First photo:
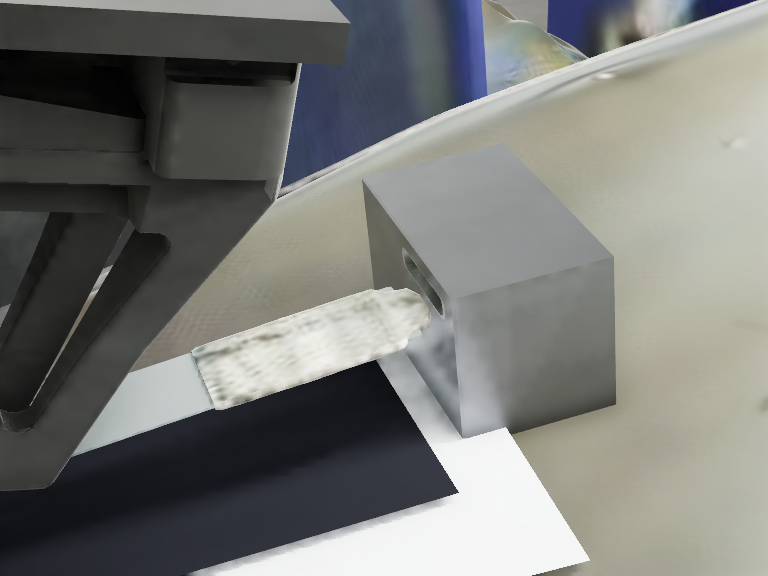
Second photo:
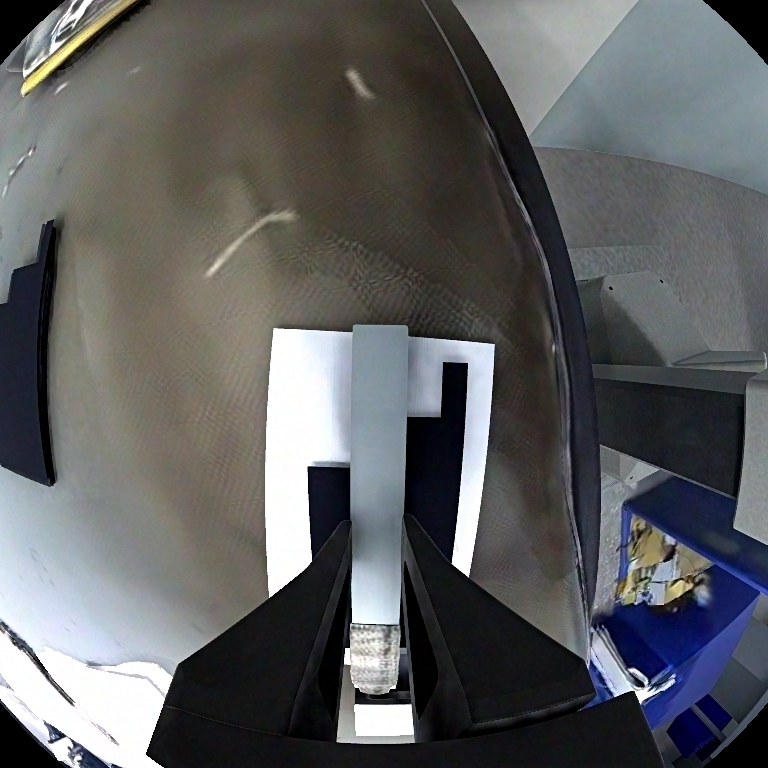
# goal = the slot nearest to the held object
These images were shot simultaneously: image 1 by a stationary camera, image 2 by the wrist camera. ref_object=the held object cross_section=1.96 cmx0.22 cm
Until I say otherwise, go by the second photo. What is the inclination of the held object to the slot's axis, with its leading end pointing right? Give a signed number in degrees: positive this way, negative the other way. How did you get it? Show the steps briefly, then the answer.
Leading end at (374, 692)
50 mm back along its center line: (375, 611)
If it were straight, that would be at (376, 617)
The difference has a component of 1.5 px left
At about 2.81 px/mm, that's 1.5 / 2.81 = 0.5 mm
Its rear end leans asin(0.5 / 50) = 1° that way, so its leading end points right
Answer: +1
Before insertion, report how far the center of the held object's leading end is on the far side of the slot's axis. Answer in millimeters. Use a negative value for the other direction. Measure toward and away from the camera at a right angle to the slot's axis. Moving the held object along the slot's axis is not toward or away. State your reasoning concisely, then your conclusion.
The second photo: leading end at (374, 692), slot at (393, 695)
The first photo: leading end at (424, 305), slot at (422, 282)
Let g be the gap along the axis, d the offset away from the second photo's camera, and s the offset to the right in the second photo
s ≈ -8.2 mm
In the second photo it looks 0.4 mm out along the axis: 0.56 g + 0.83 d + 0.04 s = 0.4
In the first photo it looks 0.7 mm out along the axis: 0.97 g + 0.15 d + 0.2 s = 0.7
Solving: g = 2.5 mm, d = -0.8 mm
Answer: -0.8
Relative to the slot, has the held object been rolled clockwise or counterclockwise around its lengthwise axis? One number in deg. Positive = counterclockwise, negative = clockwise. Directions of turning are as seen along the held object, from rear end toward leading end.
-3
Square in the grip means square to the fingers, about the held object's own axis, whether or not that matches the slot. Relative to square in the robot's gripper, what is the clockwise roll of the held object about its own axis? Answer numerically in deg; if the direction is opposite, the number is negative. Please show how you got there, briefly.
Across its leading end, its midline runs from (360, 692) to (388, 693)
Square in the fingers, that would run from (360, 692) to (388, 692)
So it's rolled about 2° clockwise
Answer: +2
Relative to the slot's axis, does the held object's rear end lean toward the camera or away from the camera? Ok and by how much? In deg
4° away
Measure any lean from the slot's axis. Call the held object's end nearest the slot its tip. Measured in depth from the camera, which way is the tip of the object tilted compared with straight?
Toward the camera
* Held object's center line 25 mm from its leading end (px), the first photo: (299, 347)
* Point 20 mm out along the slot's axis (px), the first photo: (324, 308)
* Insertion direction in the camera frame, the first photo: [0.94, -0.24, 0.23]
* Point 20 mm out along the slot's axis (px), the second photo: (395, 670)
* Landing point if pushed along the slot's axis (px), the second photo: (374, 695)
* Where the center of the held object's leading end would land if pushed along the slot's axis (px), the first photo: (437, 302)
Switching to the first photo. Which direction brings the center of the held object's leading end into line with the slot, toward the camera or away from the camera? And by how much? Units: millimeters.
7.0 mm away
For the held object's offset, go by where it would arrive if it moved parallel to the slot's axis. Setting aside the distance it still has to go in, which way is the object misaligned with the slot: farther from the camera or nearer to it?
Nearer
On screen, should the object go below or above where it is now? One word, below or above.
above
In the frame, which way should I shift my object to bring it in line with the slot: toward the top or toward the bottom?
top
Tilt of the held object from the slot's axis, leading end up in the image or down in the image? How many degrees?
4° up
